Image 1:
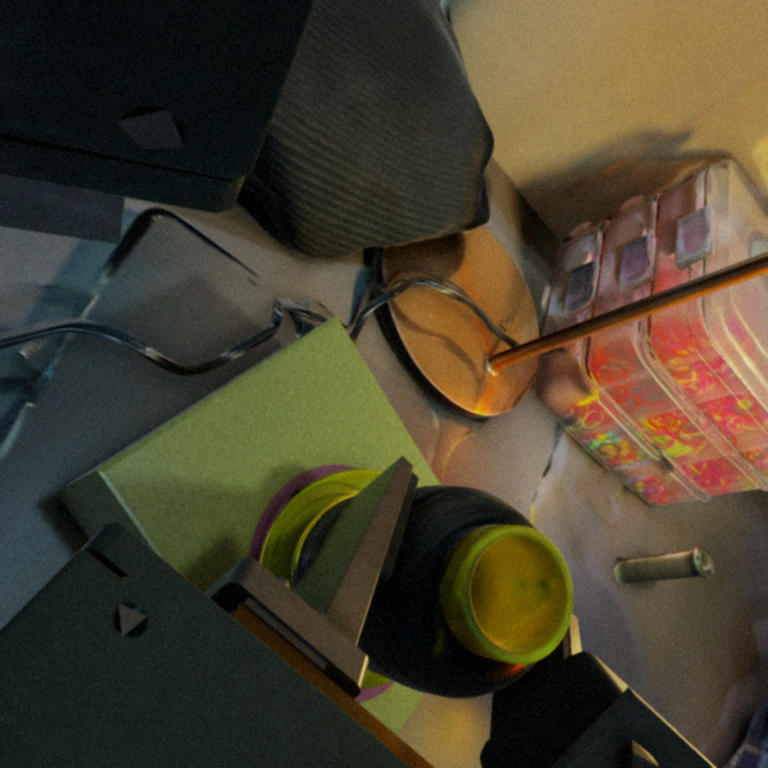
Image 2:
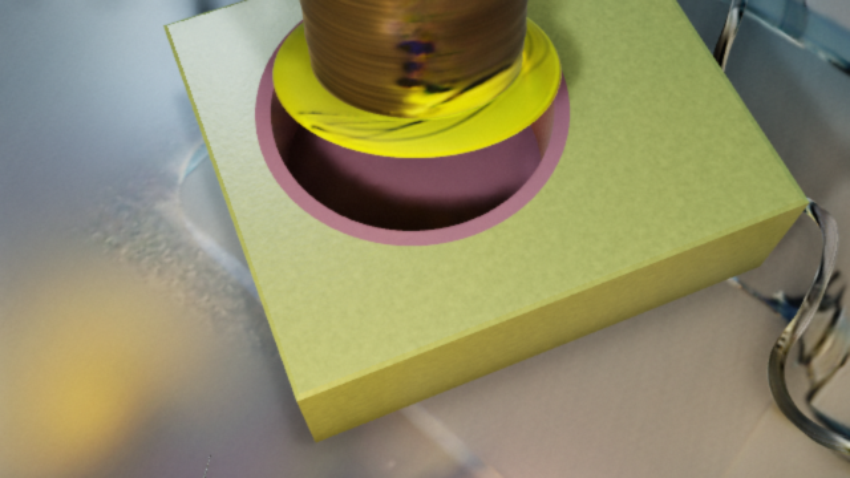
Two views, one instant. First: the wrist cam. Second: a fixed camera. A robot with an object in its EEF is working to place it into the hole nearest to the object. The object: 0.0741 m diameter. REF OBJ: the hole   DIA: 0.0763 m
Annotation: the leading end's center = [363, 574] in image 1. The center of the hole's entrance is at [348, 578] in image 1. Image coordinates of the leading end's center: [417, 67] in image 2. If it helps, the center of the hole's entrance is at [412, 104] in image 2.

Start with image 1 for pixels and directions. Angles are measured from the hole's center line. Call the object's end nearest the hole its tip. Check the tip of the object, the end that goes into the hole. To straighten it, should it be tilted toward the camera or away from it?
Toward the camera
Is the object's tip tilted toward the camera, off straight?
No.
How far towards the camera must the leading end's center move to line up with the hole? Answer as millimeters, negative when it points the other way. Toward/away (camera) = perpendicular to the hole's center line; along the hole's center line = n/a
-3
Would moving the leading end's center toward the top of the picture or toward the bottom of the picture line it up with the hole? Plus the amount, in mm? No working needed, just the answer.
1 mm down
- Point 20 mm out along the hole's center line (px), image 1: [383, 574]
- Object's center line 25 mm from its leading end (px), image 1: [390, 577]
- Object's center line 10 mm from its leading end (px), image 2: [416, 33]
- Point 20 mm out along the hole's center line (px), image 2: [411, 59]
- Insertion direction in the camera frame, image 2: [0.00, 0.43, 0.90]
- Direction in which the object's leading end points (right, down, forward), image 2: [0.01, 0.71, 0.71]
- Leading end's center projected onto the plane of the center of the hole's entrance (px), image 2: [417, 95]
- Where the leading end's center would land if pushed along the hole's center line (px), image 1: [341, 577]
